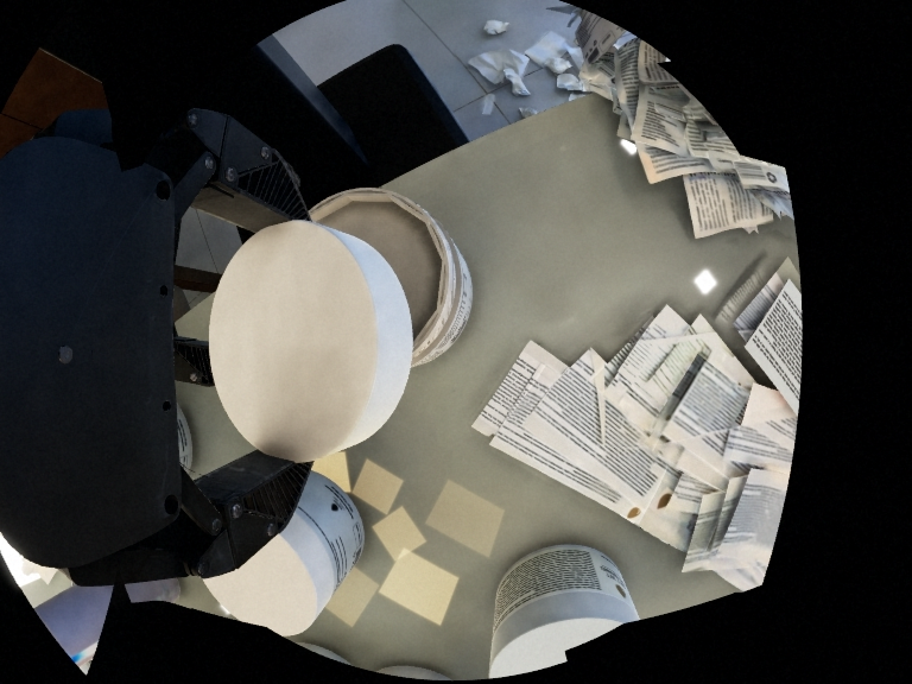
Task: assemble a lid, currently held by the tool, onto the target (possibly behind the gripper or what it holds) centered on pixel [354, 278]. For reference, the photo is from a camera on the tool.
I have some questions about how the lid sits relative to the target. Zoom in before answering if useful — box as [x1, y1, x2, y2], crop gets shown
[150, 30, 670, 550]
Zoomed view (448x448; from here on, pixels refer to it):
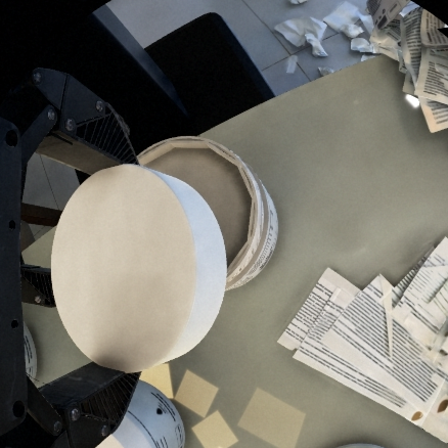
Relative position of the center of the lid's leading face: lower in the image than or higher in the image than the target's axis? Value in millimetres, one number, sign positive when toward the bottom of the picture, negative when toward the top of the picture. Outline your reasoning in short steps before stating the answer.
Leading end at (143, 267), target at (176, 213)
Gap along the axis ≈ 17.5 mm
Pushed straight on, it lands at (157, 267)
Its miss has a component of 56.1 px toward the bottom of the picture
Scale that way ≈ 1.74 px/mm
Offset = 56.1 / 1.74 = 32.2 mm
Final answer: +32.2
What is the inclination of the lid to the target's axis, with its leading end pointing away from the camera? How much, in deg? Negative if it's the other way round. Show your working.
If it were straight, the lid would be seen about 28° from end-on
It's seen about 41° from end-on
Its tail end leans 41 - 28 = 13° further from the camera, so its leading end points nearer to the camera
Final answer: -13
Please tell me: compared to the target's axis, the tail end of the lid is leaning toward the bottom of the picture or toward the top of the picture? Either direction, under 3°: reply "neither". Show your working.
Leading end at (143, 267)
20 mm back along its center line: (117, 268)
If it were straight, that would be at (124, 268)
The difference has a component of 1.5 px toward the bottom of the picture
At about 2.06 px/mm, that's 1.5 / 2.06 = 0.7 mm
Its tail end leans asin(0.7 / 20) = 2° that way, so its leading end points toward the top of the picture
Final answer: neither
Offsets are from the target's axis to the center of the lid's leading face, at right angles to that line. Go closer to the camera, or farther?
Closer.
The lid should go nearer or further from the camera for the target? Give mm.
Nearer, 6.9 mm.
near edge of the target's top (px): (257, 224)
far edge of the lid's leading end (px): (84, 254)
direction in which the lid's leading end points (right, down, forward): [0.35, -0.01, 0.94]
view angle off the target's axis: 24°
